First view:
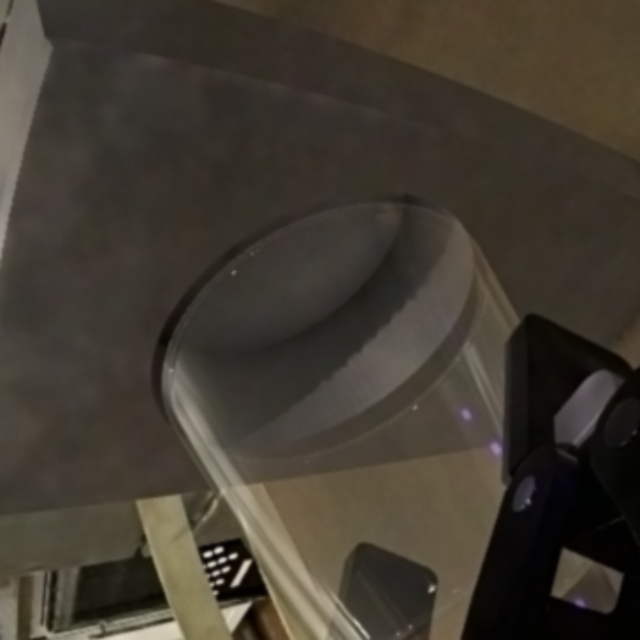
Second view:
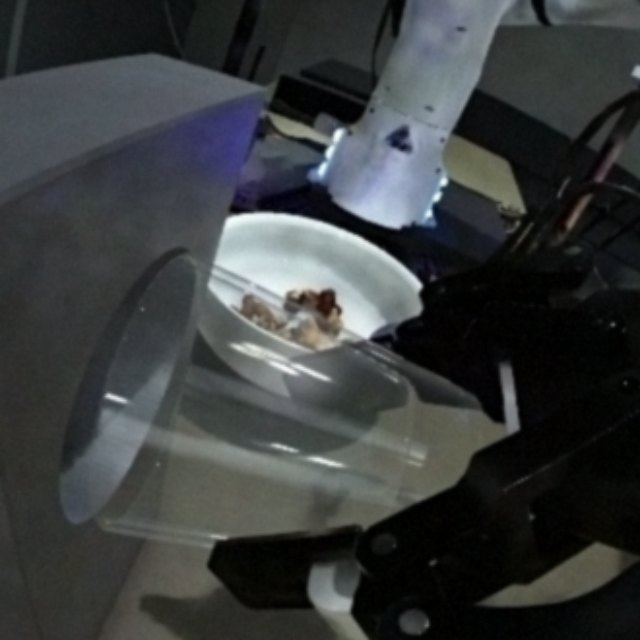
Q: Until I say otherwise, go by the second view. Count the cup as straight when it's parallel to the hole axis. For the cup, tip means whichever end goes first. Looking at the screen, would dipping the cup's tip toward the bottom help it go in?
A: No
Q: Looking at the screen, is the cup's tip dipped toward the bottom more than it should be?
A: Yes
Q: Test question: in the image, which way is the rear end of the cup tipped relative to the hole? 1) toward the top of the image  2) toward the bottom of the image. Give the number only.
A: 1
